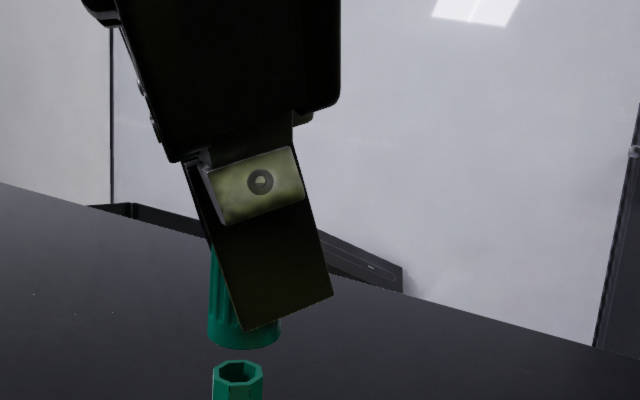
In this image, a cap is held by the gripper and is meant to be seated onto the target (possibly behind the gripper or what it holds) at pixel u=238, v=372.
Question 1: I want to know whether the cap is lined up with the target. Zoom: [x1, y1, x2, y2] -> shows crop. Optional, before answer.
[190, 250, 340, 400]
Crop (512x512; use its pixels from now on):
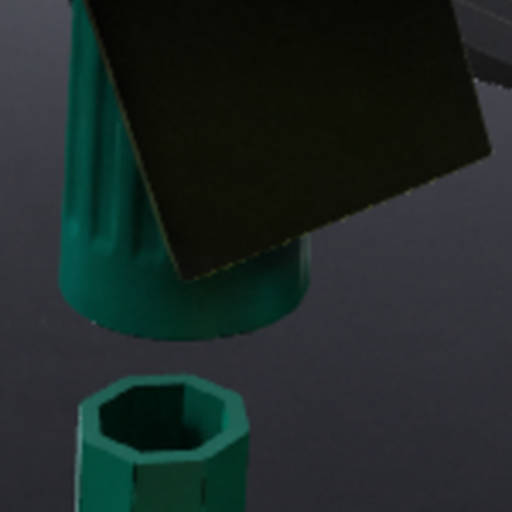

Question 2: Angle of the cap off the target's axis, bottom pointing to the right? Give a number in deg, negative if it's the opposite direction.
1

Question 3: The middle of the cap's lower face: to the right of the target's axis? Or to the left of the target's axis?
Right

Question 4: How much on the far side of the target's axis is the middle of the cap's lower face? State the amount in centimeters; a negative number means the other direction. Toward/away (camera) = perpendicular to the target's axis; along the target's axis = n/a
-0.7

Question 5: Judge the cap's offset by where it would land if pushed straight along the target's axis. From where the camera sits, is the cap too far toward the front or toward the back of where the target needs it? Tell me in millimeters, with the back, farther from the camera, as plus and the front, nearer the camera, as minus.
-7 mm
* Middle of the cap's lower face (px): (187, 280)
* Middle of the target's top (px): (164, 416)
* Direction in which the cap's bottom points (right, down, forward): [-0.06, 0.97, 0.24]

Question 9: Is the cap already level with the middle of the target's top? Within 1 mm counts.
No
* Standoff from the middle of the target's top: 1.4 cm
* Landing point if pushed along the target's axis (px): (178, 465)
